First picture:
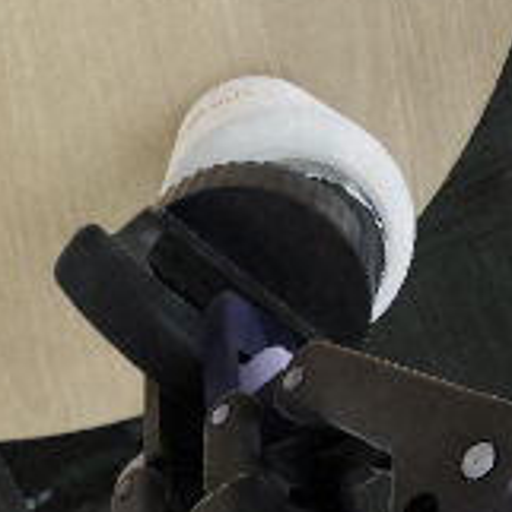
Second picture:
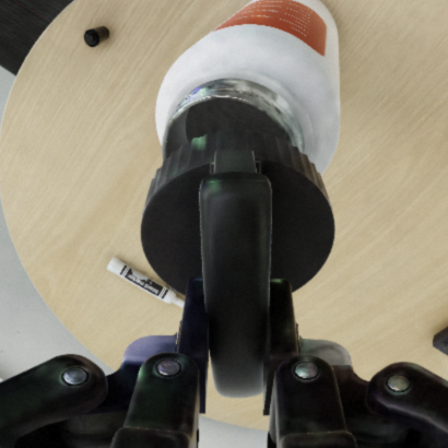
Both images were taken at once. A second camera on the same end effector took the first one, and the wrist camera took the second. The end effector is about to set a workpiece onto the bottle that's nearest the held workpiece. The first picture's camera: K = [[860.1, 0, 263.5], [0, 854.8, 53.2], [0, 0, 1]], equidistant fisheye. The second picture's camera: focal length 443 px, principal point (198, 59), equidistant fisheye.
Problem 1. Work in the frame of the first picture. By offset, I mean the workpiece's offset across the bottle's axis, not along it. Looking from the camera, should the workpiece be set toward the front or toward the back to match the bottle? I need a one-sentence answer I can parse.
It should be set toward the back.
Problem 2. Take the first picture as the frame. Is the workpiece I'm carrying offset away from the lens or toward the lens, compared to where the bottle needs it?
It's offset toward the lens.
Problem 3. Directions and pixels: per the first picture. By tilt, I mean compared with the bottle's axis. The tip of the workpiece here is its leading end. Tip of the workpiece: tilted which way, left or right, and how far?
11° to the right
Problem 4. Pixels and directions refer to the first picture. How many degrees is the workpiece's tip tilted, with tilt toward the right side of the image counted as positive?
11°
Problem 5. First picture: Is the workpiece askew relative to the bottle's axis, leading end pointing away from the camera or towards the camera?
towards
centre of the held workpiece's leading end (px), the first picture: (252, 272)
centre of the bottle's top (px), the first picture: (296, 263)
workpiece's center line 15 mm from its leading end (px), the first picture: (246, 295)
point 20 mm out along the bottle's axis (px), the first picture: (303, 282)
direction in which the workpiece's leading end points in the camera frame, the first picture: [0.10, -0.19, 0.98]
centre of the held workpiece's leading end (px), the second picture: (236, 208)
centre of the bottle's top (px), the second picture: (226, 160)
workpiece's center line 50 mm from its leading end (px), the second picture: (237, 303)
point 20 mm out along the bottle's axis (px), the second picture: (213, 185)
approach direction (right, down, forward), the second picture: [0.29, -0.26, 0.92]
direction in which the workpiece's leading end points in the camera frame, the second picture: [0.07, -0.27, 0.96]
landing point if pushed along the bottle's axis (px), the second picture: (245, 187)
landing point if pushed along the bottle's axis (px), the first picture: (250, 257)
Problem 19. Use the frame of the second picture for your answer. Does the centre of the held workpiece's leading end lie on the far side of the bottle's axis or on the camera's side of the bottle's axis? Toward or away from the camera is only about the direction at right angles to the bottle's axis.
far side
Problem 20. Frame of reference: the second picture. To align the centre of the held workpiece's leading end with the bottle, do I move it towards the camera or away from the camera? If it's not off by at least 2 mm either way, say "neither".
towards
